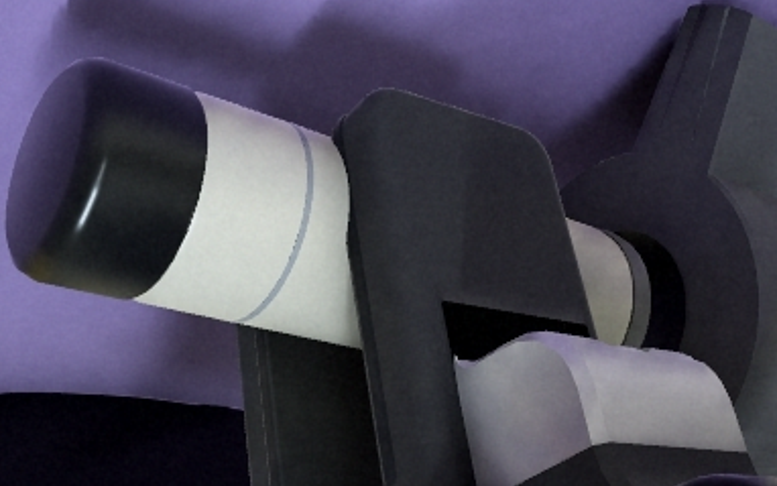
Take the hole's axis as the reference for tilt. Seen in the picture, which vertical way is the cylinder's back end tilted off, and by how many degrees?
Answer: Up, 3°
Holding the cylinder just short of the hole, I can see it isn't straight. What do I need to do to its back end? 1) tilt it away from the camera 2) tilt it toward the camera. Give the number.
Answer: 2
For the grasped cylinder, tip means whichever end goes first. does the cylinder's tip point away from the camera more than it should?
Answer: no
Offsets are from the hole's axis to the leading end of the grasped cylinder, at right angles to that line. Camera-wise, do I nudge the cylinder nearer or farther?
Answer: farther
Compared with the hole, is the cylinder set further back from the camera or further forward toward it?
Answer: Further forward
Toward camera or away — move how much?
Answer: 2.7 mm away from the camera.
